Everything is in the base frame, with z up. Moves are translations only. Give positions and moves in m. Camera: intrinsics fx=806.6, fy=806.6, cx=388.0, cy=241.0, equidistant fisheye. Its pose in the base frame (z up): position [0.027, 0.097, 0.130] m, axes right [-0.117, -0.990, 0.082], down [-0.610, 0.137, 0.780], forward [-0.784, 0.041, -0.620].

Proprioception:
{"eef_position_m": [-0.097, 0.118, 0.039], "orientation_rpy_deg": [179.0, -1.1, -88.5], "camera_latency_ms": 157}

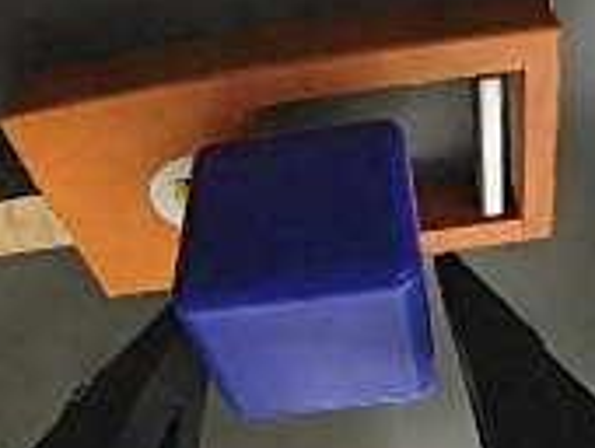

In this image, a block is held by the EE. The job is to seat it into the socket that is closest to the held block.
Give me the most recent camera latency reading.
157 ms
